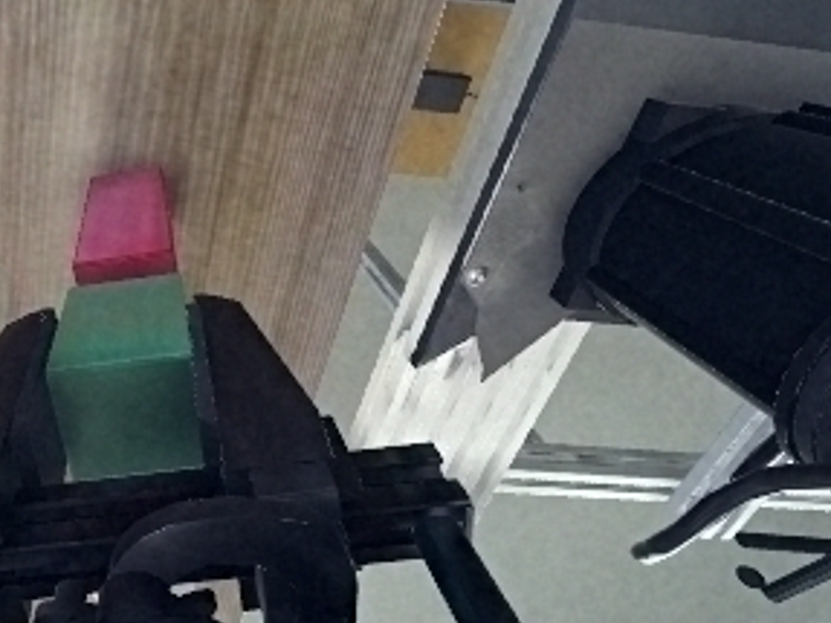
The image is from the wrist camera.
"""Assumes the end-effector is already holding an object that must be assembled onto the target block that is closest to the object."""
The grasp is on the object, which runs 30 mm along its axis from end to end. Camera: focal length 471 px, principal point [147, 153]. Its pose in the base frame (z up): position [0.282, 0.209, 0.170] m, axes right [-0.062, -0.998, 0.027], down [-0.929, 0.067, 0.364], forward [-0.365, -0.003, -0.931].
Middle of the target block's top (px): [131, 302]
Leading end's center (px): [132, 327]
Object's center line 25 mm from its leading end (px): [130, 403]
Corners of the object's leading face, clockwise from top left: [67, 286], [181, 270], [195, 366], [88, 379]
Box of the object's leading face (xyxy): [67, 270, 195, 379]
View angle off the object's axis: 37°
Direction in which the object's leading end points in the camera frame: [-0.01, -0.29, 0.96]
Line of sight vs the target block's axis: 39°
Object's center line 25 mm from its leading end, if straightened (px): [132, 410]
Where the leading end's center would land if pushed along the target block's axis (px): [133, 299]
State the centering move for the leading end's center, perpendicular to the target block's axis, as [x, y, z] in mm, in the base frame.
[-0.9, 0.5, 0.0]
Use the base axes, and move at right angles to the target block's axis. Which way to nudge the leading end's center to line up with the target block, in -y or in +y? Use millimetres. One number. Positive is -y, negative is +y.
0
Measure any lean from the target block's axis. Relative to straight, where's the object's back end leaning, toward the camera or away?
It's leaning toward the camera.
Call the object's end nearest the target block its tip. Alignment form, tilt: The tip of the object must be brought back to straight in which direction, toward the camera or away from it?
The tip must be brought back 5° toward the camera.
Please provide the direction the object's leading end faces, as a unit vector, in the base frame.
[-0.08, -0.02, -1.00]
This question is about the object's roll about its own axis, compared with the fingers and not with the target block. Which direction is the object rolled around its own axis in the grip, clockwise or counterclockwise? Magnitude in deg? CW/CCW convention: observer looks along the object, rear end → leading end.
Counterclockwise, 1°
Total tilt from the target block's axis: 5°
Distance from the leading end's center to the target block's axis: 1 mm
